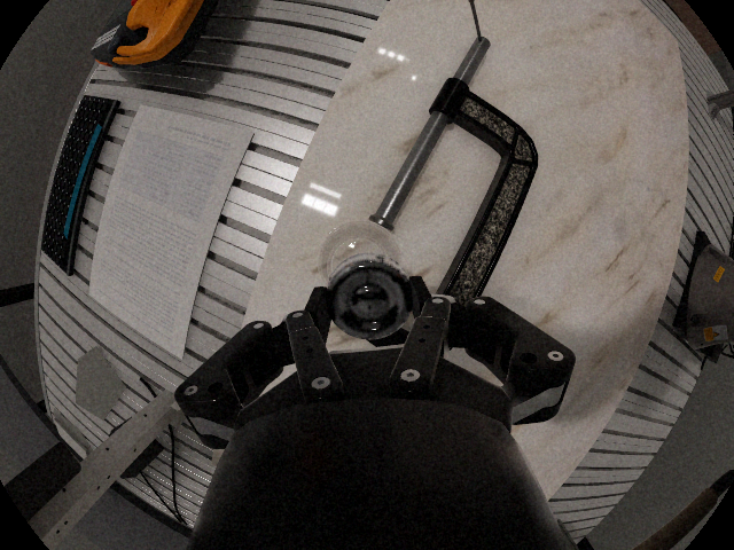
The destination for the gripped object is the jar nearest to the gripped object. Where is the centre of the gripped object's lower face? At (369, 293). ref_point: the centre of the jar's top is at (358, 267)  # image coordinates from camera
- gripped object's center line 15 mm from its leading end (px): (369, 303)
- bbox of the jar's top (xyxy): [326, 235, 390, 298]
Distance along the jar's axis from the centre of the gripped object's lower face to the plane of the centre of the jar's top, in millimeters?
Hard to tell from nearly end-on: probably 32 to 55 mm. A side view would help.
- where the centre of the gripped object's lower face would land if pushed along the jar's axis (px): (368, 283)
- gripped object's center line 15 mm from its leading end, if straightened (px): (369, 298)
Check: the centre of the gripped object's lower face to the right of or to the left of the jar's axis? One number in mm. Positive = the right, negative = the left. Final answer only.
7.7
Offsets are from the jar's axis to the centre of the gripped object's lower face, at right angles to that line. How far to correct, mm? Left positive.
7.7 mm
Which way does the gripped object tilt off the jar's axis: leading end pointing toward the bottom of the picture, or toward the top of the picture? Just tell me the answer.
up
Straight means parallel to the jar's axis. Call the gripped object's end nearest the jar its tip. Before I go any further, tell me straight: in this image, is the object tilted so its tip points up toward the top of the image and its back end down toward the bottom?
Yes
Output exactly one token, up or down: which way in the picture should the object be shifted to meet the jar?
up
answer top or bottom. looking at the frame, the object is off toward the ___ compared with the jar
bottom
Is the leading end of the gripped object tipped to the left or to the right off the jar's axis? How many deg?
right, 1.2°
